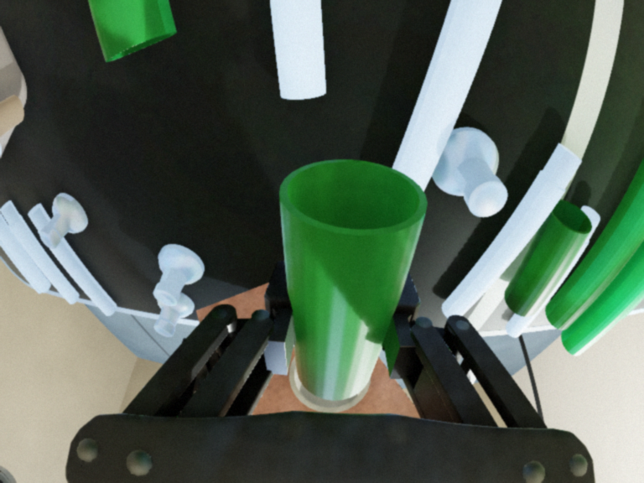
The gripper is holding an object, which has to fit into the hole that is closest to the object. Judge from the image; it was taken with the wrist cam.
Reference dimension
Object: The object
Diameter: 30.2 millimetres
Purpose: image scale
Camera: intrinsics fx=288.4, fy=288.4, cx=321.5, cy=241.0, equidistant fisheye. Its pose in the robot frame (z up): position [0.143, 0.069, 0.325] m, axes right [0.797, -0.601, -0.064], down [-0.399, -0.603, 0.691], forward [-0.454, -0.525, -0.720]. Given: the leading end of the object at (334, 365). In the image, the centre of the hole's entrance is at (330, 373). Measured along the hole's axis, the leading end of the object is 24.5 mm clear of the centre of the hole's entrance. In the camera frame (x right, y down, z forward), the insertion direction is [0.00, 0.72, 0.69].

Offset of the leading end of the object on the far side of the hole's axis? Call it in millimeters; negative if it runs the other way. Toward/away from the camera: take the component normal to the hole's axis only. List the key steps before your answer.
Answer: Leading end at (334, 365), hole at (330, 373)
Gap along the axis ≈ 24.5 mm
Pushed straight in, it lands at (332, 383)
Its miss has a component of 9.8 px to the near side
Scale that way ≈ 1.91 px/mm
Offset = 9.8 / 1.91 = 5.1 mm
So: -5.1
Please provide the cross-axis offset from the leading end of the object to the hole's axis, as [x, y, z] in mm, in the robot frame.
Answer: [-1.0, 0.8, -5.2]
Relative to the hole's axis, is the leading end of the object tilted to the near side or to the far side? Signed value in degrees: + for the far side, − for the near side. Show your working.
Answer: If it were straight, the object would be seen about 22° from end-on
It's seen about 26° from end-on
Its tail end leans 26 - 22 = 4° to the far side, so its leading end points to the near side
So: -4
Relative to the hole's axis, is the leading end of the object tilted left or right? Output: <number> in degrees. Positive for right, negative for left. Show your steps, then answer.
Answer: Leading end at (334, 365)
50 mm back along its center line: (344, 284)
If it were straight, that would be at (341, 294)
The difference has a component of 1.9 px right
At about 3.8 px/mm, that's 1.9 / 3.8 = 0.5 mm
Its tail end leans asin(0.5 / 50) = 1° that way, so its leading end points left
So: -1
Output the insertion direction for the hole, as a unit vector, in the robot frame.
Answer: [-0.60, -0.80, 0.00]
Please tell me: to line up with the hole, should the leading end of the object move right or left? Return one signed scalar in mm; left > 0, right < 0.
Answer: 1.5
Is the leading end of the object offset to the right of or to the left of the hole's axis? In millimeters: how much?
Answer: 1.5 mm right
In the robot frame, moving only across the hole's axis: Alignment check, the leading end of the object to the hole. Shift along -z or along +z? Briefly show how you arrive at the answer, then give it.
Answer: Move right ≈ -1.5 mm, along [0.80, -0.60, 0.04]
Move to the far side ≈ 5.1 mm, along [0.03, -0.02, -1.00]
z: -1.5 × 0.04 + 5.1 × -1.0 = -5.2 mm
So: -z
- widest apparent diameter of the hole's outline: 71 px
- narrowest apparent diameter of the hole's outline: 64 px
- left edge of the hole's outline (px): (294, 370)
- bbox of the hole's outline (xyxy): [294, 342, 365, 407]
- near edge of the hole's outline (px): (326, 407)
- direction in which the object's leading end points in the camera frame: [-0.02, 0.77, 0.64]
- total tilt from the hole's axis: 4 degrees
